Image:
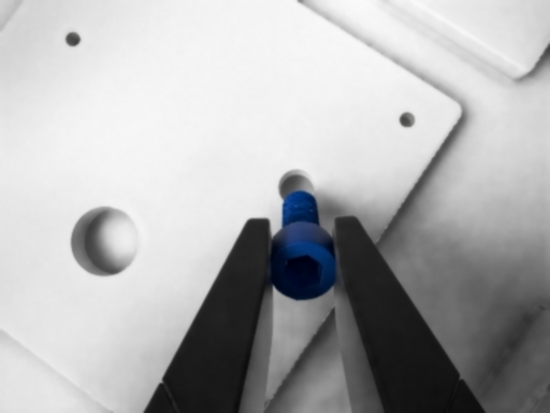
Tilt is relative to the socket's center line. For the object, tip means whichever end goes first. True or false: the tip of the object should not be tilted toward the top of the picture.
True
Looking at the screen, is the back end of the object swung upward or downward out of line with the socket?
downward
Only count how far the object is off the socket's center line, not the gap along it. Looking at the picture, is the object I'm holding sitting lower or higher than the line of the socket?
lower
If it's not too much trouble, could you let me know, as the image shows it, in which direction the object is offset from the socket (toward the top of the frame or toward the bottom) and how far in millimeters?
Toward the bottom of the frame, 5 mm
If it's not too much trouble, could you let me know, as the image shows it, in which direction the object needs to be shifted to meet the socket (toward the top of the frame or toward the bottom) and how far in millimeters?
Toward the top of the frame, 5 mm
